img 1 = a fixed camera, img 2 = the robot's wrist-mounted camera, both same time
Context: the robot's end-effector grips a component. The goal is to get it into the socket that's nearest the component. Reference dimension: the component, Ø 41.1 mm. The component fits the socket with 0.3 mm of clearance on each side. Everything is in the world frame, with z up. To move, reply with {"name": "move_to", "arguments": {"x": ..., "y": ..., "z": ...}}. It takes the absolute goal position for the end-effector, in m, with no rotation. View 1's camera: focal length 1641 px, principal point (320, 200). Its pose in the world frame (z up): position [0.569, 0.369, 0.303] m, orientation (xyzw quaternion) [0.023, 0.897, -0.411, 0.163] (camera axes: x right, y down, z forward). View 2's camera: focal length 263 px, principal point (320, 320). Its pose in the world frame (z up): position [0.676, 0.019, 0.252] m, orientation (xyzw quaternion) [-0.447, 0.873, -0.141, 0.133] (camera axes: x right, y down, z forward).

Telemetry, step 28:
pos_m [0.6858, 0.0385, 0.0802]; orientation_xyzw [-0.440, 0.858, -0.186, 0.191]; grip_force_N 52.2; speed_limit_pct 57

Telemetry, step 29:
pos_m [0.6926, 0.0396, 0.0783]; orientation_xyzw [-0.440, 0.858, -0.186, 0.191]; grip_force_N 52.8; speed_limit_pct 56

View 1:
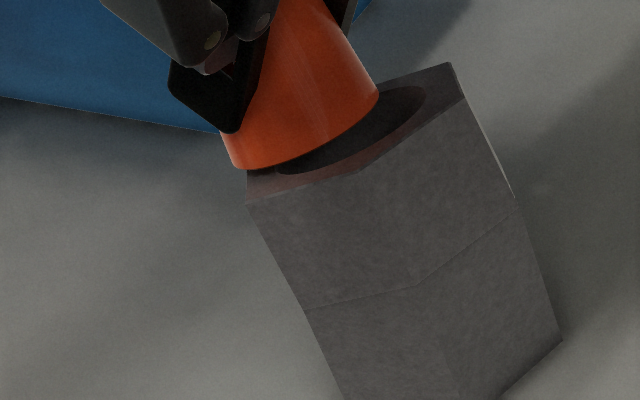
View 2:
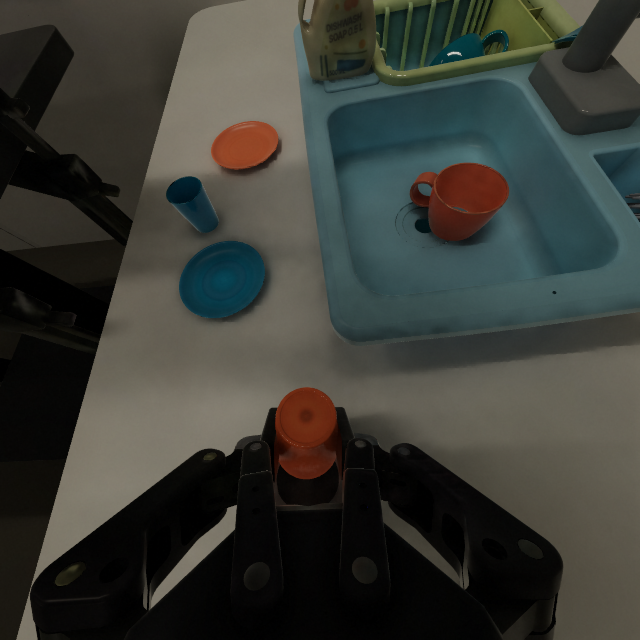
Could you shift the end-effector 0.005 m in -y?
{"name": "move_to", "arguments": {"x": 0.6926, "y": 0.0346, "z": 0.0783}}

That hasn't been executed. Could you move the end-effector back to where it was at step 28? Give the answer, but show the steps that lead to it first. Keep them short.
Now at [0.6926, 0.0396, 0.0783]
Move by [-0.0068, -0.0011, 0.0019]
x: 0.6926 - 0.0068 = 0.6858
y: 0.0396 - 0.0011 = 0.0385
z: 0.0783 + 0.0019 = 0.0802
Final answer: {"name": "move_to", "arguments": {"x": 0.6858, "y": 0.0385, "z": 0.0802}}
